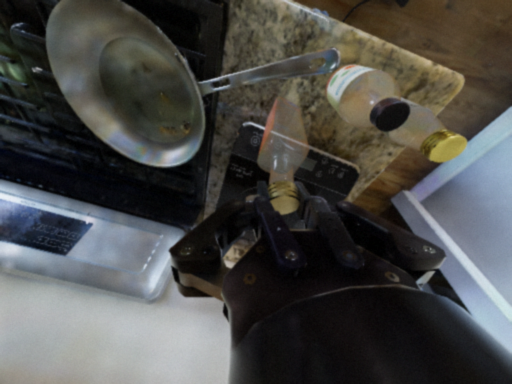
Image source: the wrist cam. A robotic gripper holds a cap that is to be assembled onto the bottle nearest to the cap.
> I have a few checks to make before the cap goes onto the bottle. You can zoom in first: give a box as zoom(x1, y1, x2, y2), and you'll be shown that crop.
zoom(240, 140, 340, 240)
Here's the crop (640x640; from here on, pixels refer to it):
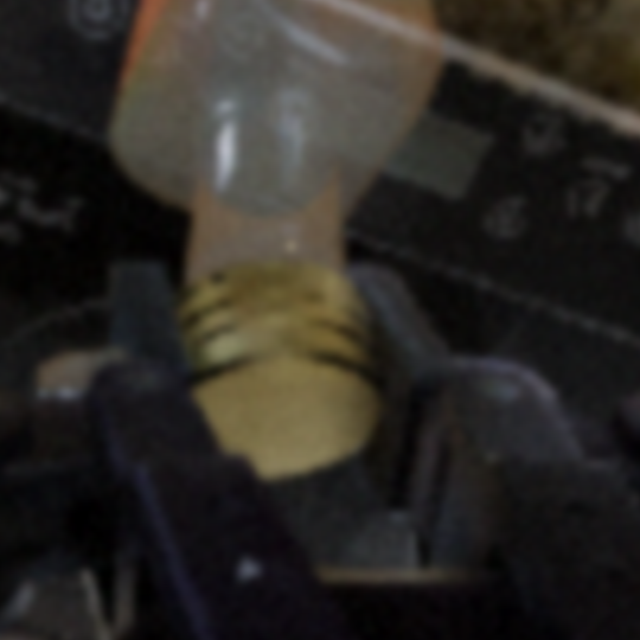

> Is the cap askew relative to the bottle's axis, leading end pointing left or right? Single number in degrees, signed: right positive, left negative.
-7.8

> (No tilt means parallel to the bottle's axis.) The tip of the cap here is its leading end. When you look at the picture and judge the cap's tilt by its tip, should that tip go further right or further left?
The tip should go further right.

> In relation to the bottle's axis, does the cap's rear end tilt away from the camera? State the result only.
Yes

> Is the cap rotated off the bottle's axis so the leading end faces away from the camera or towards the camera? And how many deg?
11.9 deg towards
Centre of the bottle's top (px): (263, 310)
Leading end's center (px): (260, 329)
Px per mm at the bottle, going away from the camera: 5.1
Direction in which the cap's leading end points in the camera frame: [-0.03, -0.78, 0.62]
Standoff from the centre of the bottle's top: 6.4 mm
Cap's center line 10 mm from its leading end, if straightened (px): (259, 374)
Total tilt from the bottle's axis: 14.2 deg
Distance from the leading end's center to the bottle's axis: 1.8 mm
